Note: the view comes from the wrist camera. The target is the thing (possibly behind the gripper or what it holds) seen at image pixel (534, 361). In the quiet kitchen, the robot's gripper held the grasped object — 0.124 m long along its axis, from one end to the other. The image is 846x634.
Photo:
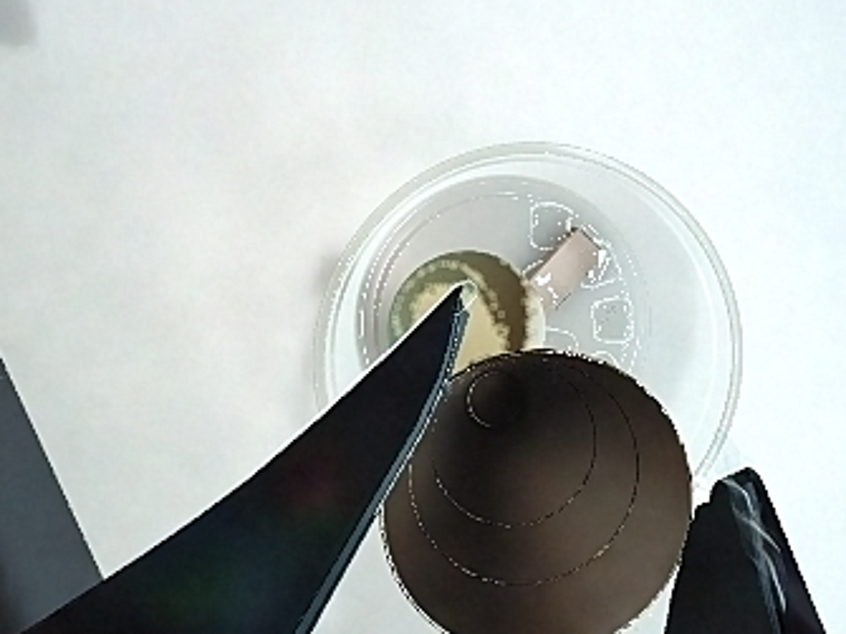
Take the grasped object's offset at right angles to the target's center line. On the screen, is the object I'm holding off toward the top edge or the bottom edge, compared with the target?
top
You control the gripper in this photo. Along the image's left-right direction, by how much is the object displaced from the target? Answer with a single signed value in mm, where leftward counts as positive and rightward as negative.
+24.5 mm
